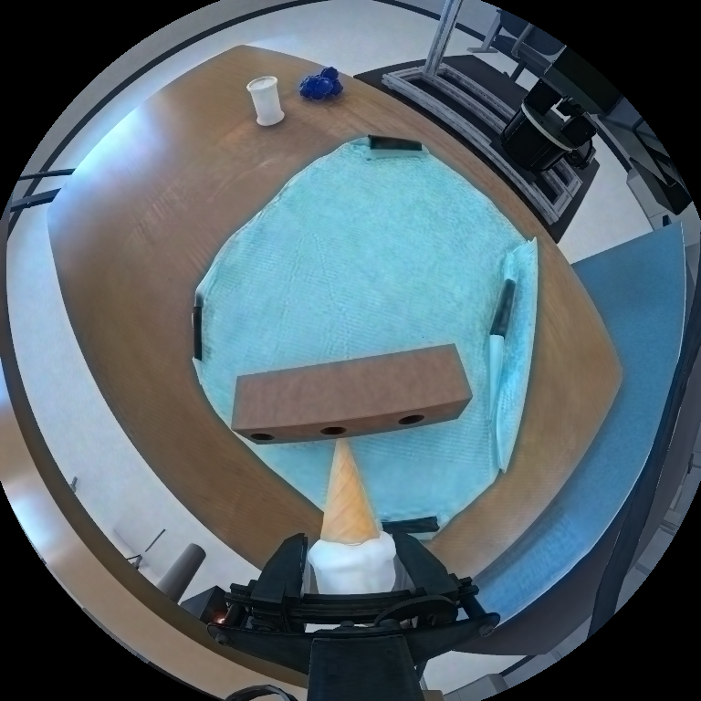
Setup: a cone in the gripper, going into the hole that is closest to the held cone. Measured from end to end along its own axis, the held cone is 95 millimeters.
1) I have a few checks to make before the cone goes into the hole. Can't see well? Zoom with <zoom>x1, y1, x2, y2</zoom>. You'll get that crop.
<zoom>280, 400, 400, 520</zoom>
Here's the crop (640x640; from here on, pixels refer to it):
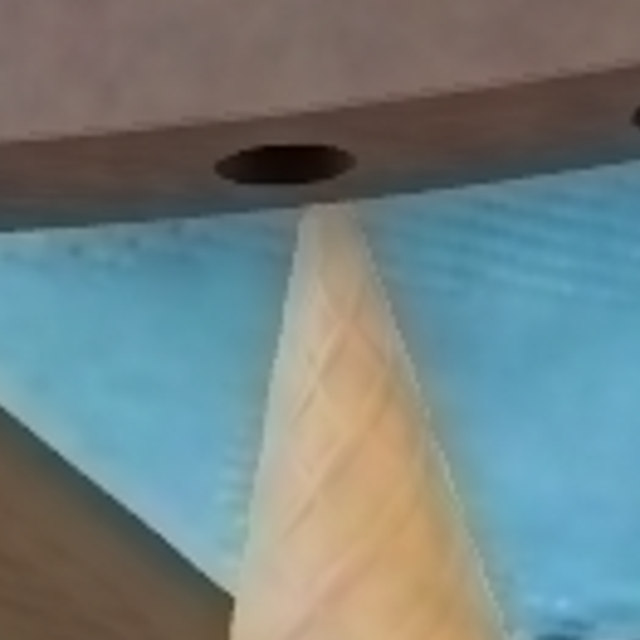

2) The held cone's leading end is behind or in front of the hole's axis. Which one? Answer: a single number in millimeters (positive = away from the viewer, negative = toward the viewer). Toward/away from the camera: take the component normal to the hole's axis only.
2

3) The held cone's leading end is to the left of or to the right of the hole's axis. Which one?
right

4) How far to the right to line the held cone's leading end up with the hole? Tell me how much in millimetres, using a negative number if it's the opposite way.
-4

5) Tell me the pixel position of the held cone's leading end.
(327, 206)

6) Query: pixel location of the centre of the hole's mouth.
(285, 166)

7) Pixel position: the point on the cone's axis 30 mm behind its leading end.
(353, 503)

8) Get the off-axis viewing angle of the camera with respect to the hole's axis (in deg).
73 deg

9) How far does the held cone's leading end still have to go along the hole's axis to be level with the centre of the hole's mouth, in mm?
4 mm

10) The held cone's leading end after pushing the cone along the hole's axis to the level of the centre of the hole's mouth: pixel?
(324, 168)

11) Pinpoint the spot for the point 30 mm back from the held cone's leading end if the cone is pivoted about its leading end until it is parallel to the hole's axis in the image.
(354, 503)

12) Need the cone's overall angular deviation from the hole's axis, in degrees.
2 deg
